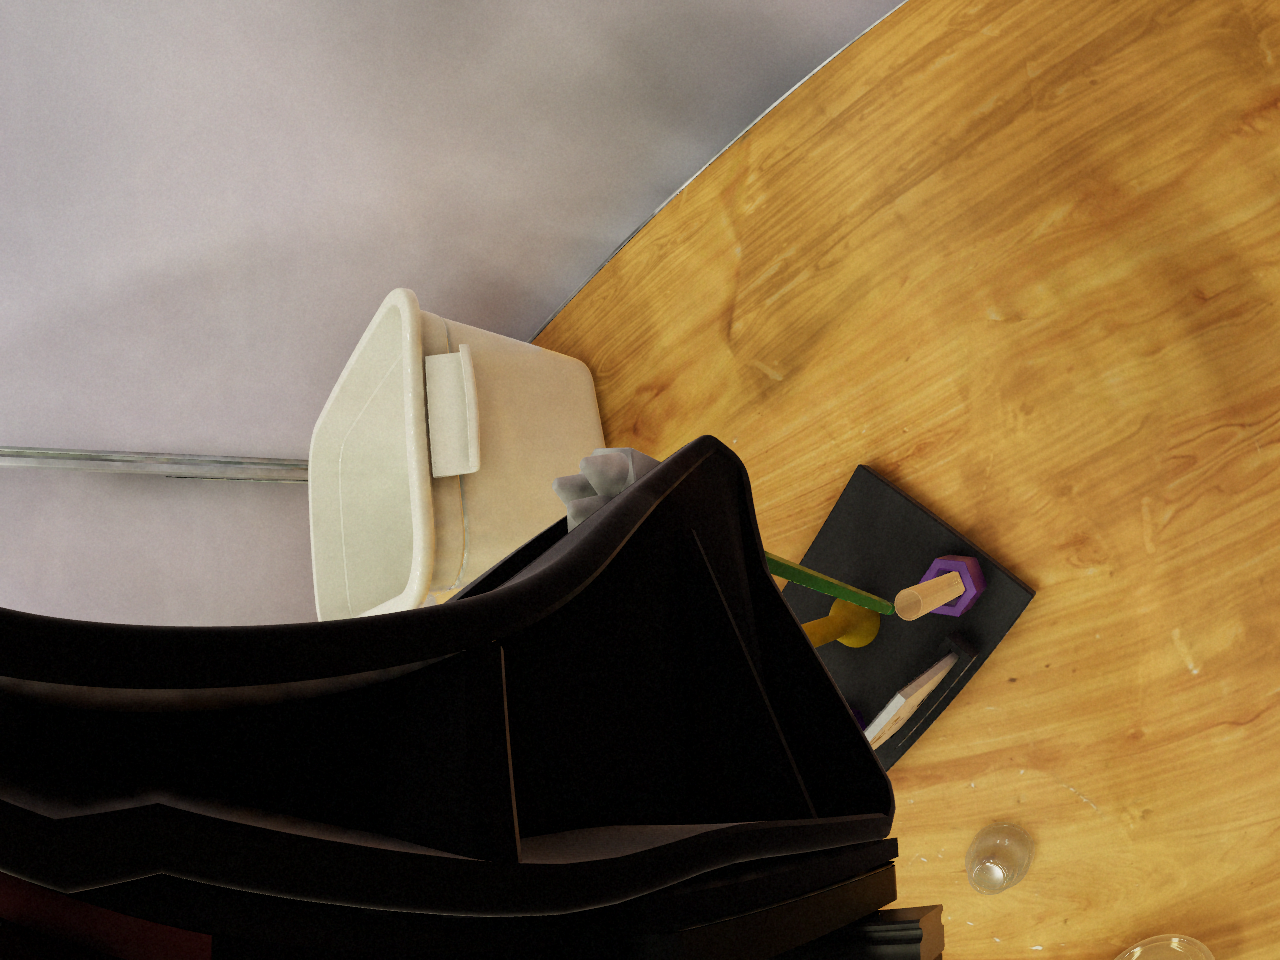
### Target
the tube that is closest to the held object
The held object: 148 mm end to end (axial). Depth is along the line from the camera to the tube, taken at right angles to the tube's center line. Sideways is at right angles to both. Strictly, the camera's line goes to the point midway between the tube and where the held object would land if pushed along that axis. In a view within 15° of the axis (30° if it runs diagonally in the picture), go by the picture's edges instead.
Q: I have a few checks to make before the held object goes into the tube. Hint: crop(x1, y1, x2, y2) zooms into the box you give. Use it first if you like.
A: crop(840, 550, 950, 660)
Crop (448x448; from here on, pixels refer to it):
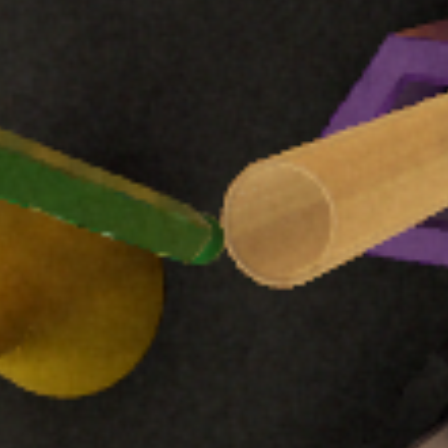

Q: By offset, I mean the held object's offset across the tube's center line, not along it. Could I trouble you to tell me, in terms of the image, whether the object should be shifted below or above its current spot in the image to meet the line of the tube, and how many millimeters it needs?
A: Below, 0.9 mm

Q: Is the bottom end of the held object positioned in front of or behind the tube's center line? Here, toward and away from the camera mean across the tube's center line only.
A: Behind

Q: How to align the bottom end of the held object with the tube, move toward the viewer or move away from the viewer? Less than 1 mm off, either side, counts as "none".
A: Toward

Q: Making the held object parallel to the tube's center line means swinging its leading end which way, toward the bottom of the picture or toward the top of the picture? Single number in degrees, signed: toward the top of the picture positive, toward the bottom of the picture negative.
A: 15

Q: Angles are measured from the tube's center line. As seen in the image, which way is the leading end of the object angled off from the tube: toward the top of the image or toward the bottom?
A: bottom

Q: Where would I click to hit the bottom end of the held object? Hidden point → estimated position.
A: (209, 242)

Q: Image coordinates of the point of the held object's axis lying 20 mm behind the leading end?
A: (124, 210)

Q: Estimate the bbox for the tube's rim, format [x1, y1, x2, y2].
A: [230, 167, 331, 276]

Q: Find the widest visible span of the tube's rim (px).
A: 109

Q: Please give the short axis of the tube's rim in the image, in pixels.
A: 100

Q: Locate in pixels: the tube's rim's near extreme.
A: (327, 202)

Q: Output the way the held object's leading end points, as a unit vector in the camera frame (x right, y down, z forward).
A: [0.71, 0.32, 0.63]

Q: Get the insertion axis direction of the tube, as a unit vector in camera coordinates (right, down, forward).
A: [0.73, 0.04, 0.69]

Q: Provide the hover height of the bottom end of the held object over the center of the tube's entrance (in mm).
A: 14.5

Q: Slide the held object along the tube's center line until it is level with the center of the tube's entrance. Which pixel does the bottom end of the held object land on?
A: (264, 219)

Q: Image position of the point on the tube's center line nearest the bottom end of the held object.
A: (225, 245)
